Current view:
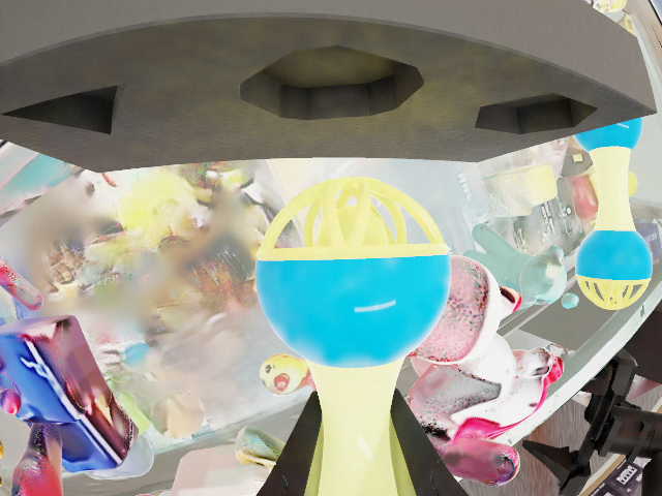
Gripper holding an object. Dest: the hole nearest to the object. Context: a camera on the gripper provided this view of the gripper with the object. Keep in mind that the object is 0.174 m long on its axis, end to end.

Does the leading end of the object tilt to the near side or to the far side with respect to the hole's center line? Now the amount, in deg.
4 degrees to the far side

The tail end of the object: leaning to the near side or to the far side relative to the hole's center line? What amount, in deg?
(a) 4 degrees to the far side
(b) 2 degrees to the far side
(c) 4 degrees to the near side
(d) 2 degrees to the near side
c

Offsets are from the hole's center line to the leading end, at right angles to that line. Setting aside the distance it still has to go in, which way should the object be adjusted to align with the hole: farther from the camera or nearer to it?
Nearer

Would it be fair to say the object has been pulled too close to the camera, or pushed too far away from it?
pushed

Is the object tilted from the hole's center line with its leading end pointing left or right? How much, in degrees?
1 degree right

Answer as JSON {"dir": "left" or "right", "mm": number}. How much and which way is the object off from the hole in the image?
{"dir": "right", "mm": 4}

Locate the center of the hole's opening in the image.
(331,92)

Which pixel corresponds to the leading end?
(349,178)

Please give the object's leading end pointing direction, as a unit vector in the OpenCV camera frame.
[-0.03, -1.00, 0.01]

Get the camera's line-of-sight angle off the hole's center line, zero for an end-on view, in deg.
67

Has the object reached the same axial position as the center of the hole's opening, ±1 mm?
No

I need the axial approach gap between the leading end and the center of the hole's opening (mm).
22

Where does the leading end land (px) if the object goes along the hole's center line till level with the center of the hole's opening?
(346,116)

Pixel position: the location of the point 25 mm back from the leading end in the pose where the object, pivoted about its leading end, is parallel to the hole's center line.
(353,253)
